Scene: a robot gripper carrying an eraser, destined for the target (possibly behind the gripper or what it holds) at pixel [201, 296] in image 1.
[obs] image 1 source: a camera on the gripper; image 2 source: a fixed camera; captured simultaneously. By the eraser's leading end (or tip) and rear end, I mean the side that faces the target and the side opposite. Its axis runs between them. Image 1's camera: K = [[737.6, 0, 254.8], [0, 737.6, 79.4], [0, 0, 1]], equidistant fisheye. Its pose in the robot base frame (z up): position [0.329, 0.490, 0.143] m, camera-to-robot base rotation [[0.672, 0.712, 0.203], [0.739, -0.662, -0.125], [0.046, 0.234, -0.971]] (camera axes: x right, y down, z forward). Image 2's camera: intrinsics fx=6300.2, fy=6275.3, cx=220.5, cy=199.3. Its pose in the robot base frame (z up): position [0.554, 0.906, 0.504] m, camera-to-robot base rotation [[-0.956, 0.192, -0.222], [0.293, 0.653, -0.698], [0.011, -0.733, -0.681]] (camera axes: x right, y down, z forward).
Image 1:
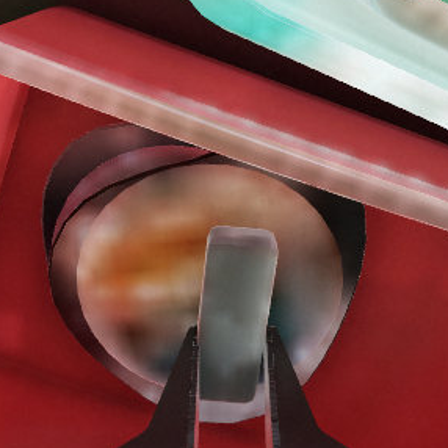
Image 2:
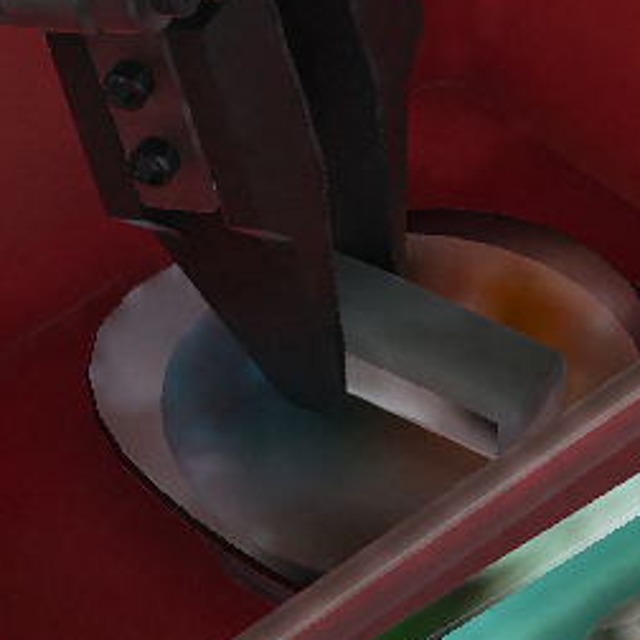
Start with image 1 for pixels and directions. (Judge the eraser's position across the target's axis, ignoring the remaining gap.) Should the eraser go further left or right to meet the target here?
left
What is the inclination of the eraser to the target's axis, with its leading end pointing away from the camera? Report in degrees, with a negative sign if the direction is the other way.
1
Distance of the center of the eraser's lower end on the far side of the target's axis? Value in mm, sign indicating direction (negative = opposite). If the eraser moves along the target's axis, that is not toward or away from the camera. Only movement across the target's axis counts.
-0.6
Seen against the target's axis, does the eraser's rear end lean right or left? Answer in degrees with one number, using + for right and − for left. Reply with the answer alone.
0
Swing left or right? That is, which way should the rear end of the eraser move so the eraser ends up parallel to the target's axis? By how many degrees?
0 degrees
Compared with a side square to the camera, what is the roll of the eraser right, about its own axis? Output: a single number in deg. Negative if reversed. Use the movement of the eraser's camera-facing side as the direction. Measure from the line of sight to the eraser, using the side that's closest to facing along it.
9
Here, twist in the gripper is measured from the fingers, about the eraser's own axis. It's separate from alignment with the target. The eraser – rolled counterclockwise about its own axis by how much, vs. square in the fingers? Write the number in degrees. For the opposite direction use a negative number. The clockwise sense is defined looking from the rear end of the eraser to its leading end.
-6
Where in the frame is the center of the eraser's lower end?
[231, 306]
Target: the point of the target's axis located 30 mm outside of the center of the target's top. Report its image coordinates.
[198, 385]
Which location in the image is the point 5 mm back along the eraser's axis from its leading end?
[232, 319]
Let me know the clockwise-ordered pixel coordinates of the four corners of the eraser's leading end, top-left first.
[210, 221], [275, 227], [251, 382], [192, 377]
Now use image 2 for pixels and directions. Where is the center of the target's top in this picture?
[416, 373]
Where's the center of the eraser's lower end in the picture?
[399, 376]
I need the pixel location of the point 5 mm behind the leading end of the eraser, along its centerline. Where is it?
[401, 344]
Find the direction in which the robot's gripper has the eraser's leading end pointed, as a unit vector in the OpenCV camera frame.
[-0.03, 0.72, 0.69]
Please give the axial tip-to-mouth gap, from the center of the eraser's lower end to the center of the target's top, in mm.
5.1
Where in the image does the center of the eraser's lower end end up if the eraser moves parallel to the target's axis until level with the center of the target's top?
[398, 409]
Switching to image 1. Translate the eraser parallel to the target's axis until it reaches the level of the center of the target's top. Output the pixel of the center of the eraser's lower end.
[231, 294]
